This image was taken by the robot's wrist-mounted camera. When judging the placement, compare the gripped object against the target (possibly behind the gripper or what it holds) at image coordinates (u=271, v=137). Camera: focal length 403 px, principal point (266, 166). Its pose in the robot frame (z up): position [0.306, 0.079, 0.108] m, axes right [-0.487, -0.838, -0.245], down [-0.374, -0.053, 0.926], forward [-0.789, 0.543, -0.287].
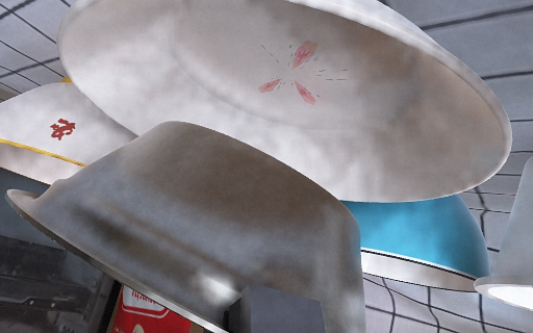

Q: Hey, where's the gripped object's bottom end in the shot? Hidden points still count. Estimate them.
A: (259, 178)
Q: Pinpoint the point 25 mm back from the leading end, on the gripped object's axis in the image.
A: (233, 226)
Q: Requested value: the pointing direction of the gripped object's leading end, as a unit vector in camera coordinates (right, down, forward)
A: [0.46, -0.86, 0.23]
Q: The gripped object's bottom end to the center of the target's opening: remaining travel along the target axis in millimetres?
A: 18.2 mm
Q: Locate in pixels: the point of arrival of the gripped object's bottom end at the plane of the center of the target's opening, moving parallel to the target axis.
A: (268, 143)
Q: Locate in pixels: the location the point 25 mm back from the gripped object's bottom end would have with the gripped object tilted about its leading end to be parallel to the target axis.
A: (245, 230)
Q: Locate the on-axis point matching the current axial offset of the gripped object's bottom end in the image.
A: (262, 174)
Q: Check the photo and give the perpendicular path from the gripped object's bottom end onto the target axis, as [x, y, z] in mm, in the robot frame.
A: [7.0, -5.9, 0.0]
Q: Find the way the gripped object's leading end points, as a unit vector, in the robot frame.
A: [-0.08, -0.21, -0.97]
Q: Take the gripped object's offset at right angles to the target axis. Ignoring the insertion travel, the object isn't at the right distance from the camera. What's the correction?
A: Bring it closer to the camera.
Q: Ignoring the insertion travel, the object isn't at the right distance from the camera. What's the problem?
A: It's too far from the camera.
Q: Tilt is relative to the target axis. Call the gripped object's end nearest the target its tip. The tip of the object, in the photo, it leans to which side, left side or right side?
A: right
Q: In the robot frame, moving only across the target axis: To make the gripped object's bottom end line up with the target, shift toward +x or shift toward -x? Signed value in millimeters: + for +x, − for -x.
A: 7.0
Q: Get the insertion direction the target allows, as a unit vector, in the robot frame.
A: [0.00, 0.00, -1.00]
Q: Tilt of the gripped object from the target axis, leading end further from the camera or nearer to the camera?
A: Nearer
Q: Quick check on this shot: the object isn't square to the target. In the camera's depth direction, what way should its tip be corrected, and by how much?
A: Away from the camera, 3°
